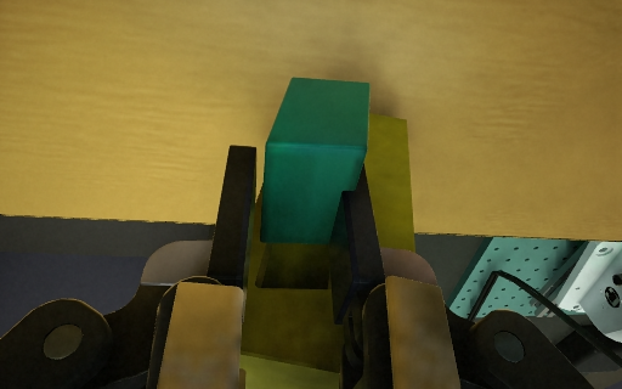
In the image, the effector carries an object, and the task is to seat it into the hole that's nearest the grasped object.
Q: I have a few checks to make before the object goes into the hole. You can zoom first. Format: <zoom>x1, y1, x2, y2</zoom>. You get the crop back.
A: <zoom>140, 79, 450, 389</zoom>
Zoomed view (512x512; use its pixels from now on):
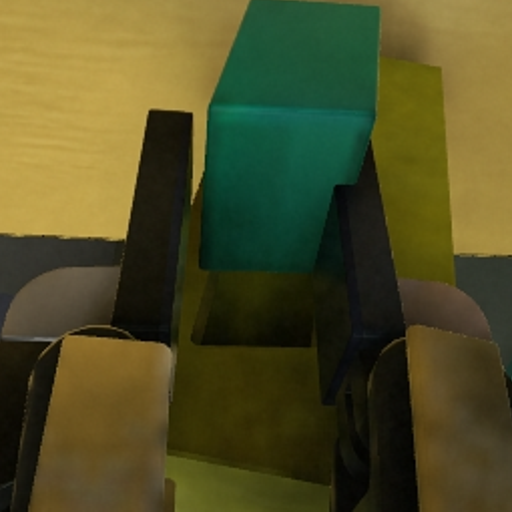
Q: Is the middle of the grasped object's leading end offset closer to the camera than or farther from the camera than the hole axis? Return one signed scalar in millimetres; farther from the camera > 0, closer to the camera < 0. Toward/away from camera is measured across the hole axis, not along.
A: 3
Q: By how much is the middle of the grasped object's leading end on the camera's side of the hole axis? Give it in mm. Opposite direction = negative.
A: -3
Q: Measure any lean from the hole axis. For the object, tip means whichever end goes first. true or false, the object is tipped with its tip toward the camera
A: true
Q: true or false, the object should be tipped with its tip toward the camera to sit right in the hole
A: false
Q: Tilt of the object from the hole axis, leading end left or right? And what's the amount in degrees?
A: Right, 1°
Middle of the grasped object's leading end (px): (277, 209)
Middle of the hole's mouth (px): (268, 274)
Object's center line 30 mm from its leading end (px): (296, 68)
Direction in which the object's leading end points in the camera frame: [-0.10, 0.72, 0.69]
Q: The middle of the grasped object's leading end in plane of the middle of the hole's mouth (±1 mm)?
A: No
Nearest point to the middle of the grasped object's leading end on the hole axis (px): (277, 220)
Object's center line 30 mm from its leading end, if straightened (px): (298, 74)
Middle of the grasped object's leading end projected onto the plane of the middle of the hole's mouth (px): (268, 263)
